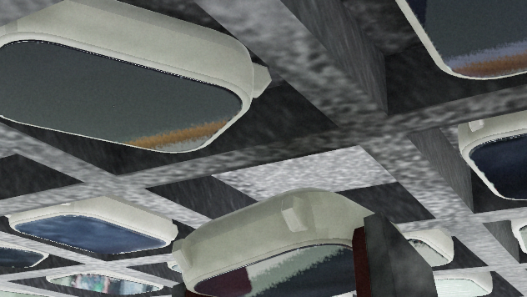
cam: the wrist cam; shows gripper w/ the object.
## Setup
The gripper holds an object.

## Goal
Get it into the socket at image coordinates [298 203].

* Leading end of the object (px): [293, 227]
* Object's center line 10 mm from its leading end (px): [302, 270]
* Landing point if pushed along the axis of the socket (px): [294, 162]
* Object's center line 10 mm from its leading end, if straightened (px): [293, 271]
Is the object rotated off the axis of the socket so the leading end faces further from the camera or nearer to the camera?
Further
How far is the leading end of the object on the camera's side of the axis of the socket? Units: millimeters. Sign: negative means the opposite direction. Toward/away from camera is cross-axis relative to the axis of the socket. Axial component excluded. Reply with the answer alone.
30
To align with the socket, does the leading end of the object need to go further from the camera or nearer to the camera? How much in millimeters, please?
30 mm further
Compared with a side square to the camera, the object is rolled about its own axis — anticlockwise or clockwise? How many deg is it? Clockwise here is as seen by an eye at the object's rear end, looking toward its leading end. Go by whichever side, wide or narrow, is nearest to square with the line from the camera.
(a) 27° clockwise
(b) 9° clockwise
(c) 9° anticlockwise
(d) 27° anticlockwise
d
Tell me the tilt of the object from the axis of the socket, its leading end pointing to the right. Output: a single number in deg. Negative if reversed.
-11
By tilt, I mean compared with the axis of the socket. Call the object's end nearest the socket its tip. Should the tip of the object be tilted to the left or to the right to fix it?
The tip should be tilted to the right.
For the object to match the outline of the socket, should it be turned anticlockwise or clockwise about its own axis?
Clockwise
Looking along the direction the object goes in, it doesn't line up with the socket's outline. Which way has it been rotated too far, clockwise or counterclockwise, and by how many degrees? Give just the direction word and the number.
counterclockwise 2
